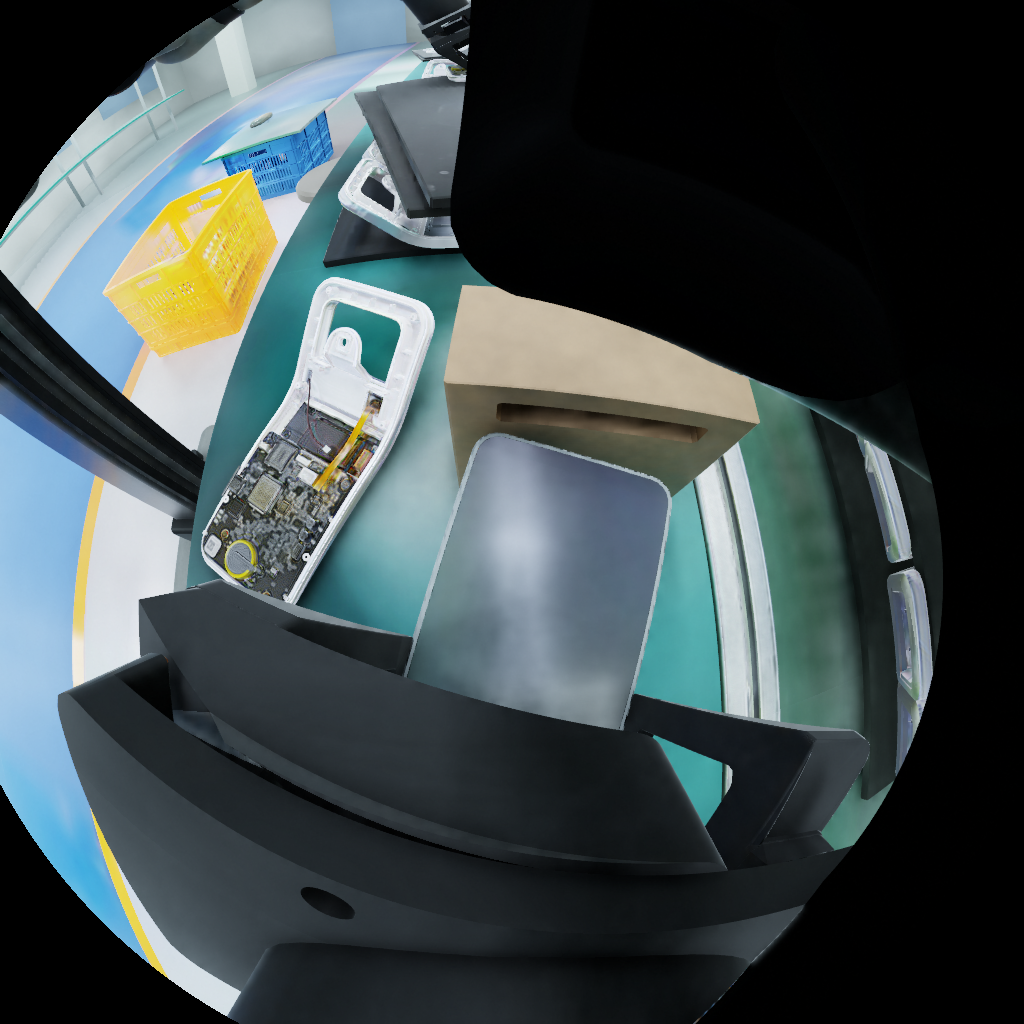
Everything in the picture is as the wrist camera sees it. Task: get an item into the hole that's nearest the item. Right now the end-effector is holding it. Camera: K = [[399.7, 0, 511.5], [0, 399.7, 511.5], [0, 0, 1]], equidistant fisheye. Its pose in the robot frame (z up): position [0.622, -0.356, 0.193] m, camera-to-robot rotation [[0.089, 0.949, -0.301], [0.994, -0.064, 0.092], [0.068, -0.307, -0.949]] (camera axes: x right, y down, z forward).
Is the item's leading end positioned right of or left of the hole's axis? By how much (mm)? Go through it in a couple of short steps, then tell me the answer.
Leading end at (578, 458), hole at (606, 422)
Gap along the axis ≈ 8.3 mm
Pushed straight in, it lands at (578, 438)
Its miss has a component of 29.1 px left
Scale that way ≈ 2.82 px/mm
Offset = 29.1 / 2.82 = 10.3 mm
So: 10.3 mm left
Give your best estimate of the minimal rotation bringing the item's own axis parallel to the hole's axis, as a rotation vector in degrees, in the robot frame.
[0, -2, 12]
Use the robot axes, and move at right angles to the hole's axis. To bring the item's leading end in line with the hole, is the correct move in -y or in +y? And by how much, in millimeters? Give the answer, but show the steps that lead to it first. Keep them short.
Move right ≈ 10.3 mm, along [0.14, 0.95, 0.26]
Move away from the camera ≈ -10.4 mm, along [0.04, 0.26, -0.97]
y: 10.3 × 0.95 + -10.4 × 0.26 = 7.1 mm
So: 7.1 mm +y
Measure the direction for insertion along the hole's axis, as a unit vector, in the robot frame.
[-0.99, 0.14, 0.00]
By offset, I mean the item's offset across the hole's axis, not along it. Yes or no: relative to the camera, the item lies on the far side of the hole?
Yes
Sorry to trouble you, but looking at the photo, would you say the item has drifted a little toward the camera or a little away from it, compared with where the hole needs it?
away
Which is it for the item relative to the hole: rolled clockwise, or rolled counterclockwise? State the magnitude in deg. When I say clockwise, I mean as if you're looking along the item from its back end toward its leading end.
0°
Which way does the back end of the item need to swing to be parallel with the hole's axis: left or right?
right
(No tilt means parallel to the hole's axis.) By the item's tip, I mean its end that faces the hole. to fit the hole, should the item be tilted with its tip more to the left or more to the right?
left
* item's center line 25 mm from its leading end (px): (562, 524)
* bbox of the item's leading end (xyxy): [491, 428, 665, 487]
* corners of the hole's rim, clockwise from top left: (497, 402), (709, 428), (695, 443), (495, 420)
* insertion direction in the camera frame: [0.06, -0.95, 0.31]
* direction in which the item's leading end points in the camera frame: [0.26, -0.92, 0.28]
